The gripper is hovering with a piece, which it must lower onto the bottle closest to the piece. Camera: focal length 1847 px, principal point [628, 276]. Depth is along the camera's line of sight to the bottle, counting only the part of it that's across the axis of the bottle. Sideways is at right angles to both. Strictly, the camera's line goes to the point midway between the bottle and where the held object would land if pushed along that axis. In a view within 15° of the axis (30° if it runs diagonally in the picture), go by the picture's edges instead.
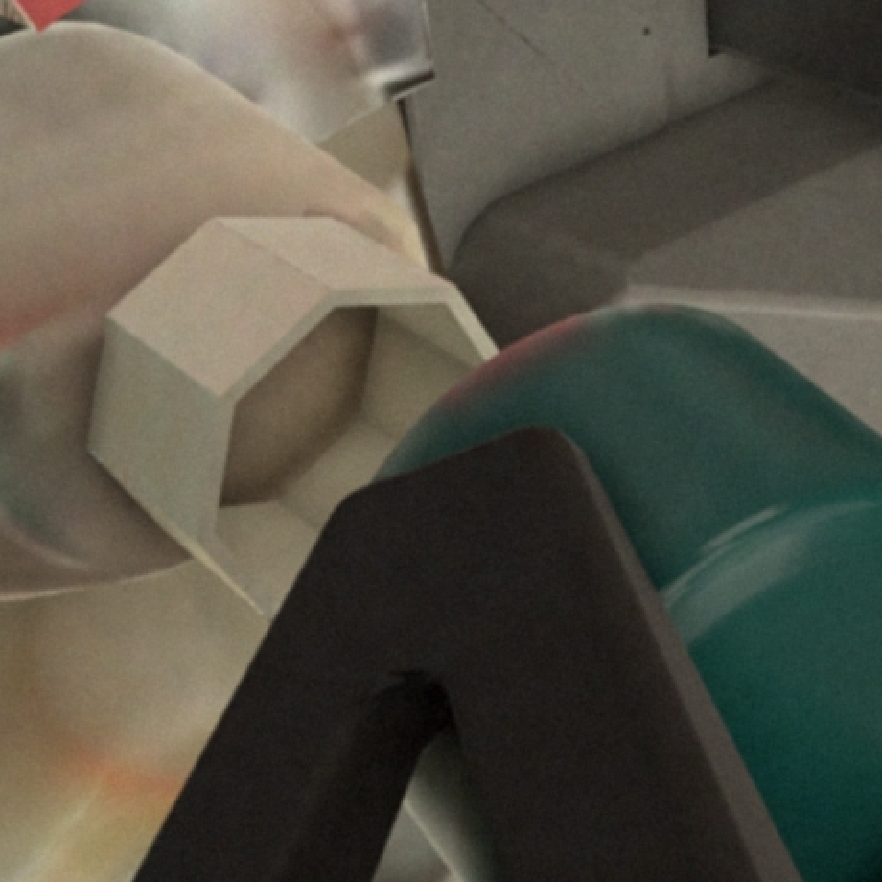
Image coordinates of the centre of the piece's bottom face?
[577, 551]
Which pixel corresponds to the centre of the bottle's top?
[364, 454]
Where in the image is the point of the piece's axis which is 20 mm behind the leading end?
[762, 744]
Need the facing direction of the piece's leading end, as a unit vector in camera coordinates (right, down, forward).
[-0.54, -0.44, 0.72]
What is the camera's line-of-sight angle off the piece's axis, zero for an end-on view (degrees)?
49 degrees
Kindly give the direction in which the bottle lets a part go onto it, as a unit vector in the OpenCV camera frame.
[-0.65, -0.32, 0.69]
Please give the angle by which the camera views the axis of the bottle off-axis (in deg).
42 degrees
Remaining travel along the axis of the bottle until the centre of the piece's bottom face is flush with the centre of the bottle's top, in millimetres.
31.8 mm
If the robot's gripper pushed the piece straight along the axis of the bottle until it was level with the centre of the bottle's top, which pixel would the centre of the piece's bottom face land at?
[313, 376]
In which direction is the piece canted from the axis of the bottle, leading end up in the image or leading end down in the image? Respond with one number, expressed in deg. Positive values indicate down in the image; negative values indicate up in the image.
-9
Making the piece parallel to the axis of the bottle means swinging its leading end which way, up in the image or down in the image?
down
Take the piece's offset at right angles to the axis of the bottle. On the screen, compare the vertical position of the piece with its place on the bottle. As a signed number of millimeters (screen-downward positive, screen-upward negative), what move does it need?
+2.8 mm
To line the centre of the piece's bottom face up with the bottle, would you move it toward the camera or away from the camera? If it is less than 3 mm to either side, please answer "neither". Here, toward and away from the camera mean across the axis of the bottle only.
away
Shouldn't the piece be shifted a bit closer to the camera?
No
